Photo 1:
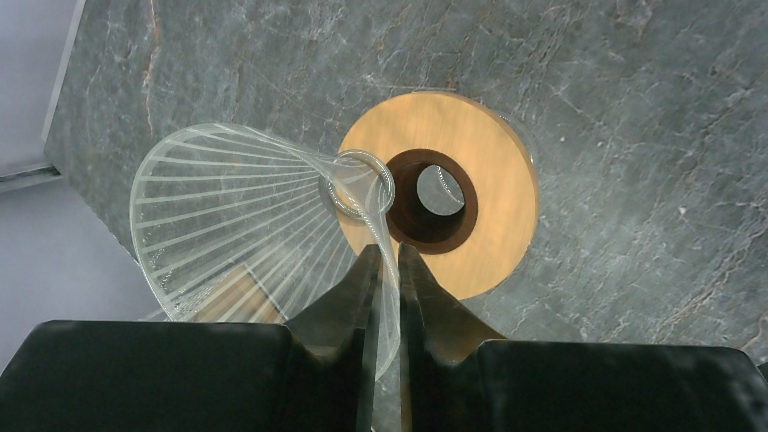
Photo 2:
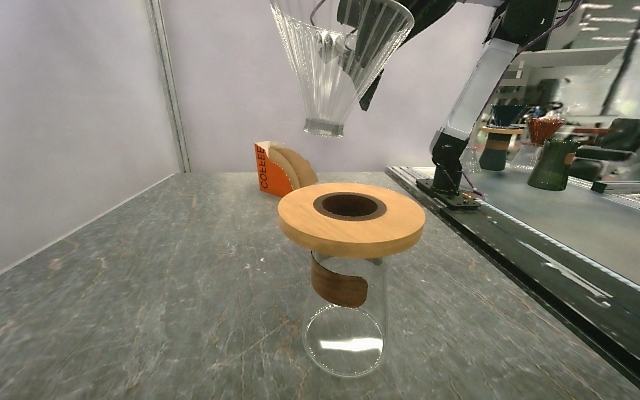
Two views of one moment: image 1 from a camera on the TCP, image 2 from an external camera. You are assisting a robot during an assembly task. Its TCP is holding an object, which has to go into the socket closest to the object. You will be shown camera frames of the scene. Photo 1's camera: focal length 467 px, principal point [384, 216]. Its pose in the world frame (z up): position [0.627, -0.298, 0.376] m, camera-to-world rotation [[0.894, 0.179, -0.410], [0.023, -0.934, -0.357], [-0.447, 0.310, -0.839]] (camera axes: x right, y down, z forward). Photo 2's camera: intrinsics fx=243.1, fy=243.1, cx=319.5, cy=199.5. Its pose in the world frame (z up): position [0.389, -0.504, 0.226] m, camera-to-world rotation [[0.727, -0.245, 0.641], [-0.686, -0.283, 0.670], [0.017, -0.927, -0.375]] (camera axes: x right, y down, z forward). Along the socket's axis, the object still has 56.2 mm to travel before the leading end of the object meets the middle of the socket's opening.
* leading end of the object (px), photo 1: [360, 184]
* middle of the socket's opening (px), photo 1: [423, 203]
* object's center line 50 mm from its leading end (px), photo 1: [302, 236]
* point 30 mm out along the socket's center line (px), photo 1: [401, 220]
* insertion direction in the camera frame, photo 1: [0.45, -0.31, 0.84]
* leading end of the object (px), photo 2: [323, 133]
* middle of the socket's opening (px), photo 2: [349, 204]
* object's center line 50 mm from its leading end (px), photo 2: [333, 64]
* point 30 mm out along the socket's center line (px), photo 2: [351, 169]
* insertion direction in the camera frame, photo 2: [-0.02, 0.93, 0.37]
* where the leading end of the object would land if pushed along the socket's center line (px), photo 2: [321, 198]
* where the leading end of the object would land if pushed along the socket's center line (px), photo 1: [410, 158]
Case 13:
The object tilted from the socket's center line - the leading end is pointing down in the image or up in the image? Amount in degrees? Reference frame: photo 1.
up, 6.2°
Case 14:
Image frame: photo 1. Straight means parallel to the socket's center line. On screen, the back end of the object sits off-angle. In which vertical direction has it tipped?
Down
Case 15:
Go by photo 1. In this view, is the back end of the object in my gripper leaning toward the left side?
No
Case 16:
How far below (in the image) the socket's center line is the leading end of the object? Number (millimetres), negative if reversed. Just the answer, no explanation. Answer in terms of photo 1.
-25
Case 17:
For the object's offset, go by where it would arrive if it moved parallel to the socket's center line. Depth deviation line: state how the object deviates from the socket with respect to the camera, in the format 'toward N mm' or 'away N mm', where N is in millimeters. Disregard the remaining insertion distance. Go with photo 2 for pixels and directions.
away 10 mm
